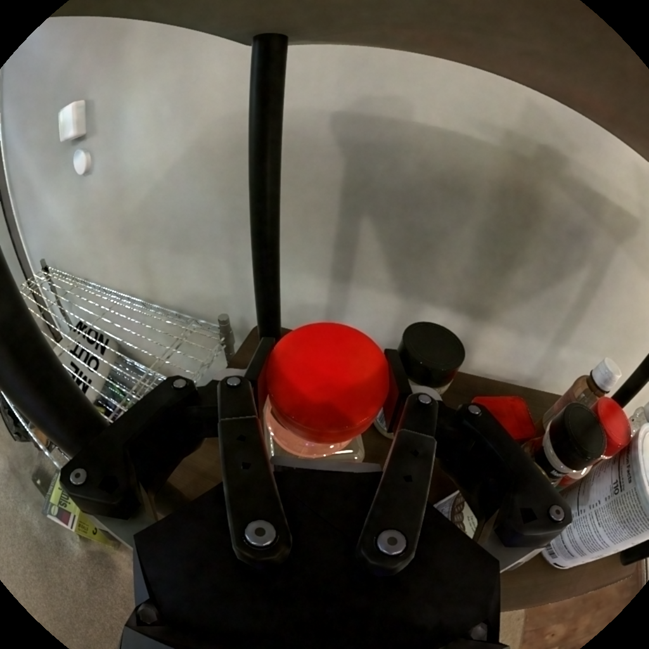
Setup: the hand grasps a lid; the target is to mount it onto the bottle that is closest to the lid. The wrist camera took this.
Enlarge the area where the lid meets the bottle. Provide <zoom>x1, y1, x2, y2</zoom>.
<zoom>240, 300, 430, 490</zoom>
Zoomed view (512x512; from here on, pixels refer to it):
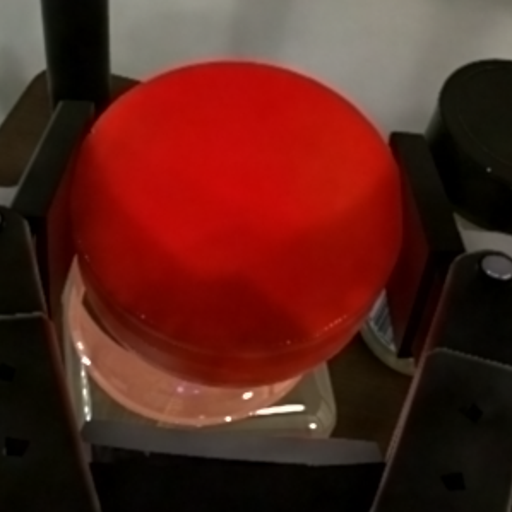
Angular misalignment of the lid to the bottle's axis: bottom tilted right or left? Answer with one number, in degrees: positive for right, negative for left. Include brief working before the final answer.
Bottom at [231, 242]
20 mm back along its center line: [241, 186]
If it were straight, that would be at [242, 171]
The difference has a component of 0.1 px left
At about 6.27 px/mm, that's 0.1 / 6.27 = 0.0 mm
Its top leans asin(0.0 / 20) = 0° that way
So: 0
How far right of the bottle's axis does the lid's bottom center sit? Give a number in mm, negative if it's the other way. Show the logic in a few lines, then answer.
Bottom at [231, 242], bottle at [195, 306]
Gap along the axis ≈ 24.4 mm
Pushed straight on, it lands at [221, 310]
Its miss has a component of 26.0 px right
Scale that way ≈ 4.89 px/mm
Offset = 26.0 / 4.89 = 5.3 mm
So: +5.3
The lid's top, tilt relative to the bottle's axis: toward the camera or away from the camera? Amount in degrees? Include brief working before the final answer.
If it were straight, the lid would be seen about 36° from end-on
It's seen about 27° from end-on
Its top leans 36 - 27 = 9° toward the camera, so its bottom points away from the camera
So: toward, 9°
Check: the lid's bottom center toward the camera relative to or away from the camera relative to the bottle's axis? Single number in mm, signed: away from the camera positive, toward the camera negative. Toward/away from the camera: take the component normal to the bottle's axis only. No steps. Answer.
-0.1
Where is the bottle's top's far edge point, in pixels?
[209, 208]
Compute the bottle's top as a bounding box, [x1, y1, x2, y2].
[68, 207, 320, 423]
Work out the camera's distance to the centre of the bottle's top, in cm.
16.0 cm
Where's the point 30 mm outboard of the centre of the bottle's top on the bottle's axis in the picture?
[204, 220]
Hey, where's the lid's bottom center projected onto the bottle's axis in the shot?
[202, 238]
